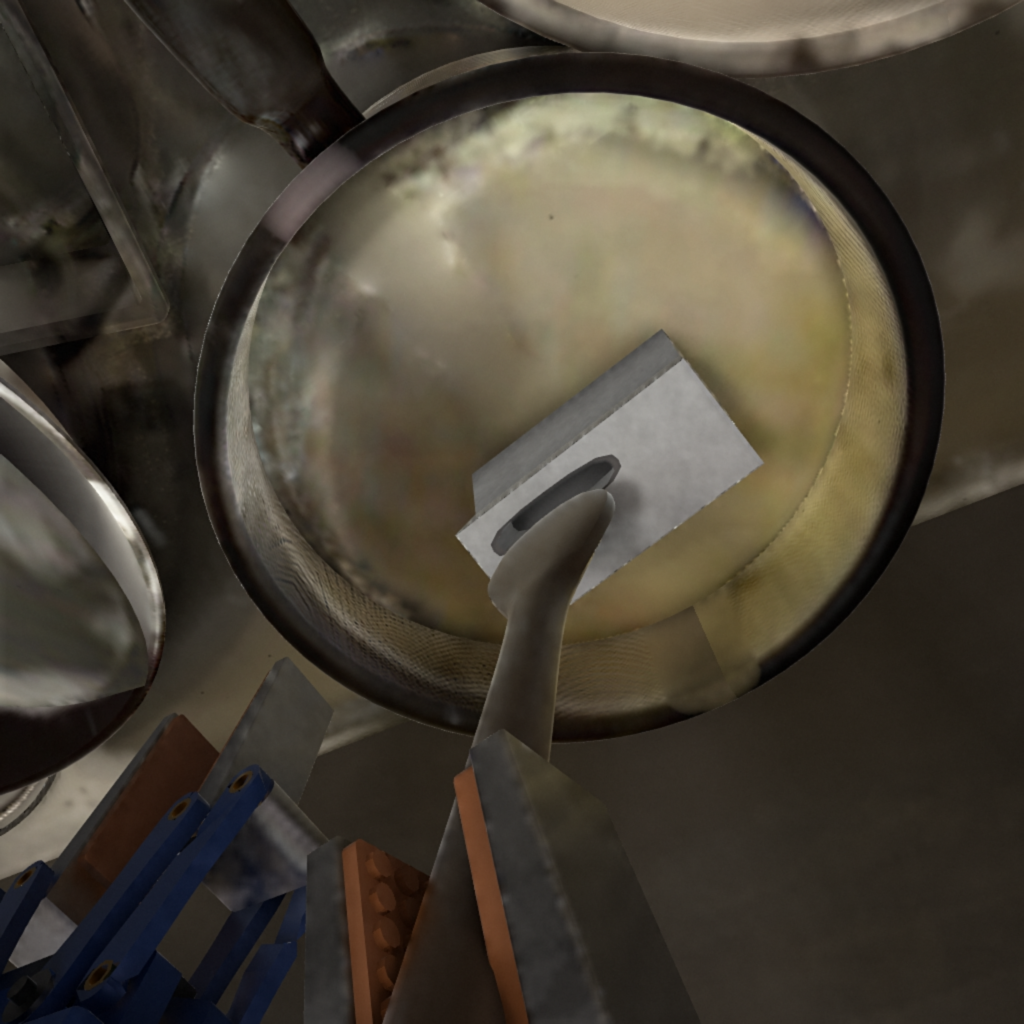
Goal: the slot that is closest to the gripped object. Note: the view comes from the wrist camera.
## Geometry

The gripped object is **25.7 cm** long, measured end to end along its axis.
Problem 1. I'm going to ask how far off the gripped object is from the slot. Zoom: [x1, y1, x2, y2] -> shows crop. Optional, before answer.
[390, 390, 730, 730]
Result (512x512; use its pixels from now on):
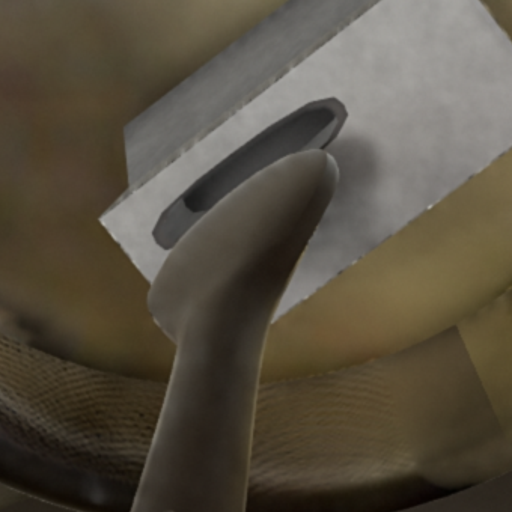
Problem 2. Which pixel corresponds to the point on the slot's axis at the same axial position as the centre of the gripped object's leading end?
(245, 179)
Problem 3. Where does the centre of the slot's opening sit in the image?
(248, 174)
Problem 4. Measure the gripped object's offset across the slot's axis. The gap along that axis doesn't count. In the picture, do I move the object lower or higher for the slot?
Move it higher in the picture.
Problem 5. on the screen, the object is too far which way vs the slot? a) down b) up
a
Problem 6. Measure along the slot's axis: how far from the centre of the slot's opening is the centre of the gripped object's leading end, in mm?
Unclear from nearly end-on: about 0 to 24 mm. A look from the side would settle it.
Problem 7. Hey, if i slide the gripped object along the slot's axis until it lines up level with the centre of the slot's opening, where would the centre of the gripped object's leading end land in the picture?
(253, 186)
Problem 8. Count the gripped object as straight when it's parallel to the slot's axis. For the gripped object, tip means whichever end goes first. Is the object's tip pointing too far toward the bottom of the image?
No
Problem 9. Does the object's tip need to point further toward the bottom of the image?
Yes
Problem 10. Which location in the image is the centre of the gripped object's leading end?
(251, 190)
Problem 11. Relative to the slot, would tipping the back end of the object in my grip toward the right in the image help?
No
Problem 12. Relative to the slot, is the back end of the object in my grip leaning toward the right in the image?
Yes
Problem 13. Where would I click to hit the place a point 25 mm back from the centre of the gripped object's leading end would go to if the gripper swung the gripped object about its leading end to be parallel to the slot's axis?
(236, 218)
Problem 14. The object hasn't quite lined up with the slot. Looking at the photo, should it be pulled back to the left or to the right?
It should be pulled back to the left.
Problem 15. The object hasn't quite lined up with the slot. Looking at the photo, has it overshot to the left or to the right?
It has overshot to the right.
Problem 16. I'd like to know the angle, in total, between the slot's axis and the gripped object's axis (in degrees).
4.0
